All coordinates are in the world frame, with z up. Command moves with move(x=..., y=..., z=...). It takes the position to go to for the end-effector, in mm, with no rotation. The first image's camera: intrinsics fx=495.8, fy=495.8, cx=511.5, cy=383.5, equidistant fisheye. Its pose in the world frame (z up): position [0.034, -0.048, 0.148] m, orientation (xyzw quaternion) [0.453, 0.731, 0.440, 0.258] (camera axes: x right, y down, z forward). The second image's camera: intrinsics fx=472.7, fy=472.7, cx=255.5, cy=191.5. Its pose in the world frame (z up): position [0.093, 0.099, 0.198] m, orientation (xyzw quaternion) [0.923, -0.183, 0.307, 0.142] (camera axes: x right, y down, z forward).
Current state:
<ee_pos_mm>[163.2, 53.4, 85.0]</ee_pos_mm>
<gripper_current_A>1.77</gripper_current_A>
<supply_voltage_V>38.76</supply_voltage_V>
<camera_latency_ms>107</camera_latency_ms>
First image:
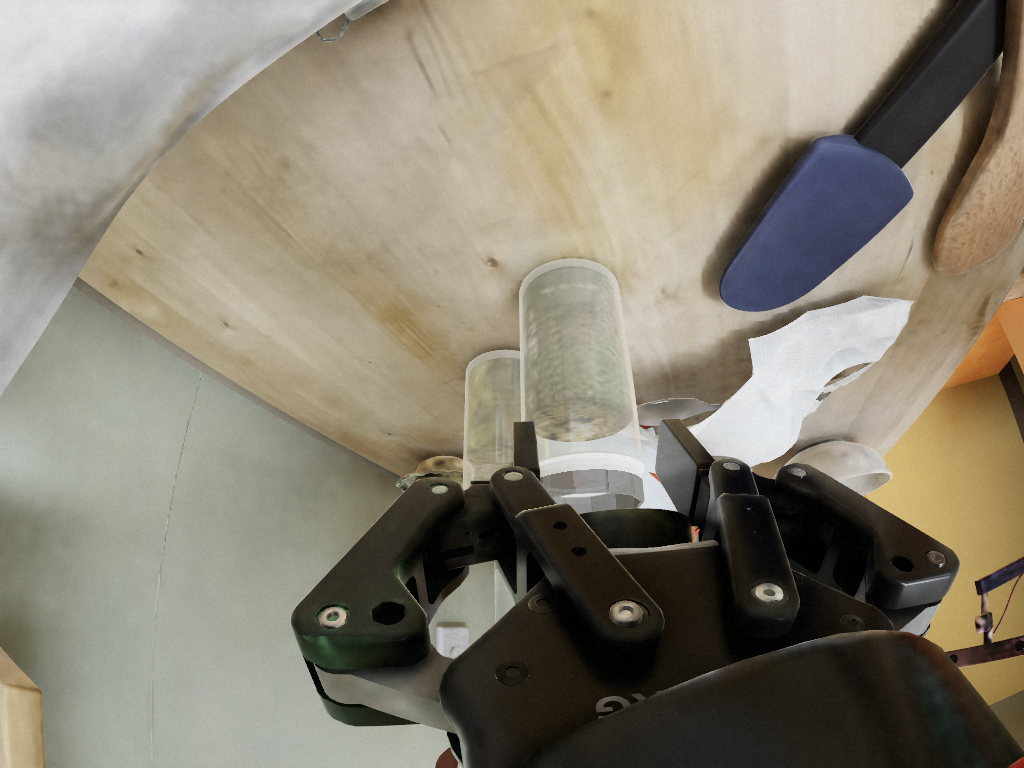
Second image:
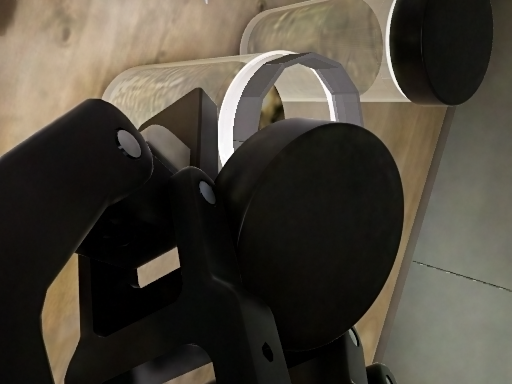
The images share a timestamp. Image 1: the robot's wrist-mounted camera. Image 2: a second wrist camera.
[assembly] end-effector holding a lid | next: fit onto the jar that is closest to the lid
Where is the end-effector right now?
[163.2, 53.4, 85.0]

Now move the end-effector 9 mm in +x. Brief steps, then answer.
Now at [163.2, 53.4, 85.0]
Move by [9.0, 0.0, 0.0]
x: 163.2 + 9.0 = 172.2
y: 53.4 + 0.0 = 53.4
z: 85.0 + 0.0 = 85.0
Answer: move(x=172.2, y=53.4, z=85.0)
